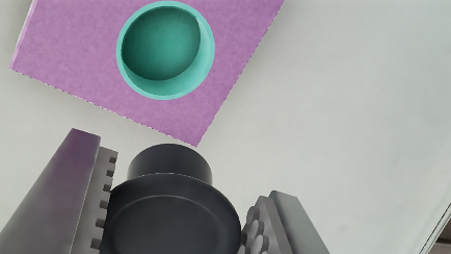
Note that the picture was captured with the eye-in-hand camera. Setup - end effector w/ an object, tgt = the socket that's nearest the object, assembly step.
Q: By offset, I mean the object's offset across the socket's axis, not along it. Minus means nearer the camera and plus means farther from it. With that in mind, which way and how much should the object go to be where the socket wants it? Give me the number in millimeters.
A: -11.8 mm
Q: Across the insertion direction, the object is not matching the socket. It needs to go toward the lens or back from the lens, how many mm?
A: Toward the lens, 11.8 mm.
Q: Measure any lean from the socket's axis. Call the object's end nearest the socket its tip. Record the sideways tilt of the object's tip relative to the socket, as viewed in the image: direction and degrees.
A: Right, 13°
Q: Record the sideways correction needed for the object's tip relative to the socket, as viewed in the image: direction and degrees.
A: Left, 13°
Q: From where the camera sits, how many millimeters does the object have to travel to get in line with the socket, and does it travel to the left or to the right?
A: 9.1 mm, to the right
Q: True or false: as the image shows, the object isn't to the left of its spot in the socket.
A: False
